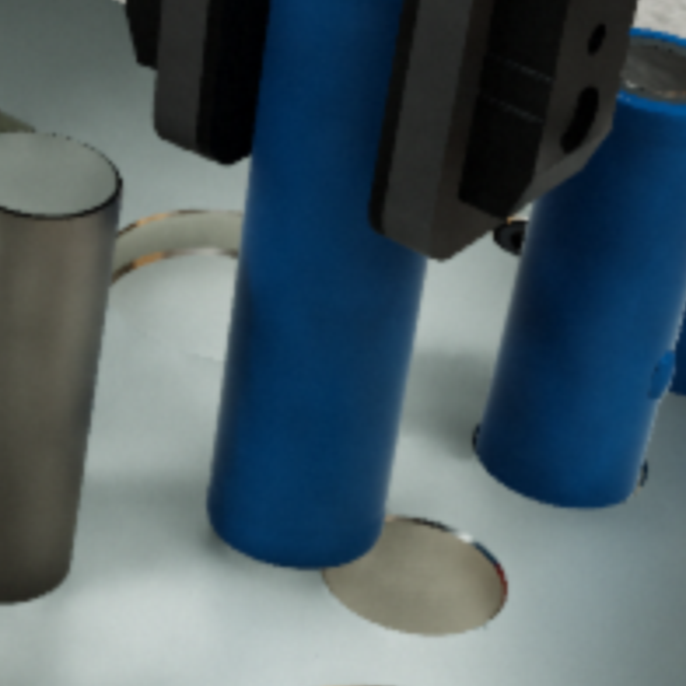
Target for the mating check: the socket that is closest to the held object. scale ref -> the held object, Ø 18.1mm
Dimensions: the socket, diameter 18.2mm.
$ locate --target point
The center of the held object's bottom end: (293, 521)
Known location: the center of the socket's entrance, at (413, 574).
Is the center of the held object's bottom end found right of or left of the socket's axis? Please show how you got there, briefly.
Leading end at (293, 521), socket at (413, 574)
Gap along the axis ≈ 2.0 mm
Pushed straight in, it lands at (290, 536)
Its miss has a component of 128.4 px left
Scale that way ≈ 9.84 px/mm
Offset = 128.4 / 9.84 = 13.0 mm
=> Left
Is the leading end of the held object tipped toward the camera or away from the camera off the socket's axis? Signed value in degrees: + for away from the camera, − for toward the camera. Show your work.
If it were straight, the held object would be seen about 53° from end-on
It's seen about 56° from end-on
Its tail end leans 56 - 53 = 3° away from the camera, so its leading end points toward the camera
=> -3
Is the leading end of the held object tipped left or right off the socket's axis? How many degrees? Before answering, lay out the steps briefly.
Leading end at (293, 521)
50 mm back along its center line: (359, 77)
If it were straight, that would be at (379, 92)
The difference has a component of 23.1 px left
At about 10.86 px/mm, that's 23.1 / 10.86 = 2.1 mm
Its tail end leans asin(2.1 / 50) = 2° that way, so its leading end points right
=> Right, 2°
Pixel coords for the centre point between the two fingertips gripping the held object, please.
(358, 102)
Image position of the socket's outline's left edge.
(323, 555)
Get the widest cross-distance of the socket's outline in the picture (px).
183 px
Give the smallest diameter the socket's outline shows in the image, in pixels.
110 px
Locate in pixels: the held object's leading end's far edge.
(305, 473)
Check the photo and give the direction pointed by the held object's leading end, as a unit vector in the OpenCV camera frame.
[-0.14, 0.84, 0.53]
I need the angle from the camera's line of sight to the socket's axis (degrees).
53°
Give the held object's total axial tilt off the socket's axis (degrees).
4°
